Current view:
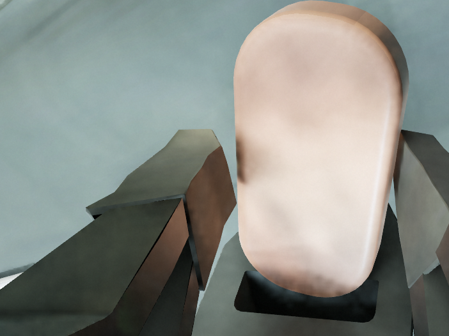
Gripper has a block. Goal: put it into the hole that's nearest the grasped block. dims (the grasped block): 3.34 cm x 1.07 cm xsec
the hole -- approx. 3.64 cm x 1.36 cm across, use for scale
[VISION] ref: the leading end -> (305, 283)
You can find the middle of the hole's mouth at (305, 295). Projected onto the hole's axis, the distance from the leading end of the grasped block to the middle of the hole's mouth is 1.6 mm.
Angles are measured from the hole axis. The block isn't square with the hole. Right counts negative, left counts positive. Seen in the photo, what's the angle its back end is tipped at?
-10°
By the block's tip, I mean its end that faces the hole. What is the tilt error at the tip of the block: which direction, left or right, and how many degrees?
Left, 10°
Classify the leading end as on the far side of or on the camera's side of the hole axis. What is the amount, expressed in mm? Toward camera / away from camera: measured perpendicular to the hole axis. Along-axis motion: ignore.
far side, 2.6 mm
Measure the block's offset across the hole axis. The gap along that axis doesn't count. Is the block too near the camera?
No
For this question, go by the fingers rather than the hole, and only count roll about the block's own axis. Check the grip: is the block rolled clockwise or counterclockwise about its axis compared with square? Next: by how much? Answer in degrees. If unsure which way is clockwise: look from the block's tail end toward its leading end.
clockwise, 16°
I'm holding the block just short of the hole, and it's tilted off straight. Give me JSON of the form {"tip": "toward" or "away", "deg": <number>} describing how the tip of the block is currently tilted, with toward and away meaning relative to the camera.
{"tip": "toward", "deg": 6}
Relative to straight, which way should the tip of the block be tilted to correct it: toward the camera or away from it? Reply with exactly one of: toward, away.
away
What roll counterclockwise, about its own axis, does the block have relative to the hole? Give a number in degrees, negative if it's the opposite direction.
-7
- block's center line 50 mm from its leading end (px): (318, 99)
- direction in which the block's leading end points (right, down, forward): [-0.06, 0.79, 0.61]
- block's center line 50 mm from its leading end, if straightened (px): (276, 114)
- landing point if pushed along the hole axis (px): (306, 287)
